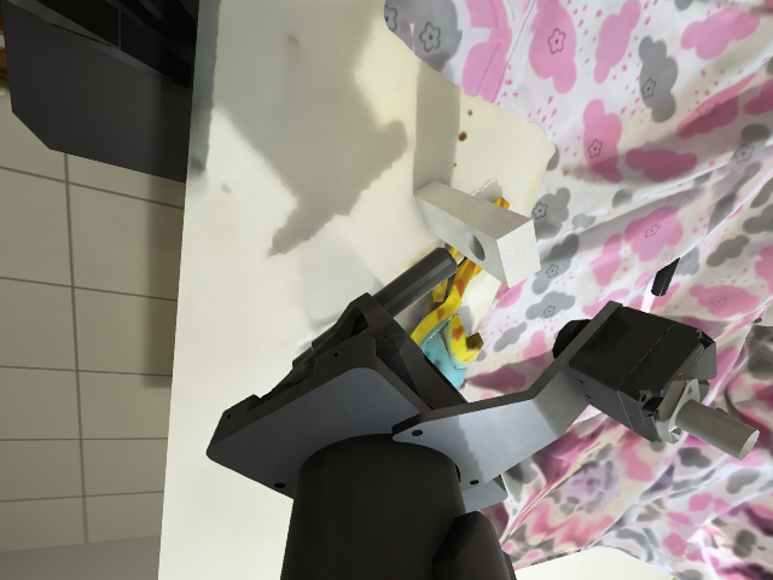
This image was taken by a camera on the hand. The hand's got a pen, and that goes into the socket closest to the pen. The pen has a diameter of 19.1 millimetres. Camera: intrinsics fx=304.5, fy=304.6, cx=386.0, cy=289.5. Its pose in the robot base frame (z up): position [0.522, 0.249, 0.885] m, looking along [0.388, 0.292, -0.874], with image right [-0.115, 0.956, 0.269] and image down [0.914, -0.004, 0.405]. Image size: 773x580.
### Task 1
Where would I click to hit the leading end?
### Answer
(450, 256)
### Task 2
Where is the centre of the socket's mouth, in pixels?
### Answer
(474, 246)
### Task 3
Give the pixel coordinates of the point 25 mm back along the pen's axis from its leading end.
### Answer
(417, 281)
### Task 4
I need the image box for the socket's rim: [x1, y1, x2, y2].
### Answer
[465, 231, 485, 260]
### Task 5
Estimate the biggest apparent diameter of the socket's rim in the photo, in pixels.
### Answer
34
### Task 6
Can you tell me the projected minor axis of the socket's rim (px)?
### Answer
12
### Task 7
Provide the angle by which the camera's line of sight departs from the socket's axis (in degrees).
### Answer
70.4
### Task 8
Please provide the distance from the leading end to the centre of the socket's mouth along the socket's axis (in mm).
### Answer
16.3
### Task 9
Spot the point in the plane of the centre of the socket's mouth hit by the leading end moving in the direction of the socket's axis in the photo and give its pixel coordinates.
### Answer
(473, 242)
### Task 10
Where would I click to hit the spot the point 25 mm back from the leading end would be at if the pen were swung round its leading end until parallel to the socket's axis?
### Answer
(415, 277)
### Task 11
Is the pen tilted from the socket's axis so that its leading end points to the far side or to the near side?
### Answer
near side
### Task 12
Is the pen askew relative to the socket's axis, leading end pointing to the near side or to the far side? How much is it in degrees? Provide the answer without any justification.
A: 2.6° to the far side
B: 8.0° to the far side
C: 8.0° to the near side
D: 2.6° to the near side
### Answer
C
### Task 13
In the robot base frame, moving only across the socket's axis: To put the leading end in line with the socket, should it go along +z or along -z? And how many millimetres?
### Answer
0.2 mm +z
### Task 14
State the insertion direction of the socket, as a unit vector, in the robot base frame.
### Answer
[-0.55, 0.83, 0.00]
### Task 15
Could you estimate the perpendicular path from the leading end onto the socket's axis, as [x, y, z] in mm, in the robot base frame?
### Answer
[2.0, 1.3, 0.2]
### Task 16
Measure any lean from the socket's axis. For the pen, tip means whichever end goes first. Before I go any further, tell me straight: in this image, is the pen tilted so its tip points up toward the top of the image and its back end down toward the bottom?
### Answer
Yes
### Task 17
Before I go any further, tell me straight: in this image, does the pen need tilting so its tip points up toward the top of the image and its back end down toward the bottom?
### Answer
No
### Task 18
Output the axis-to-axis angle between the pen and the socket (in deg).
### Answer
10.1
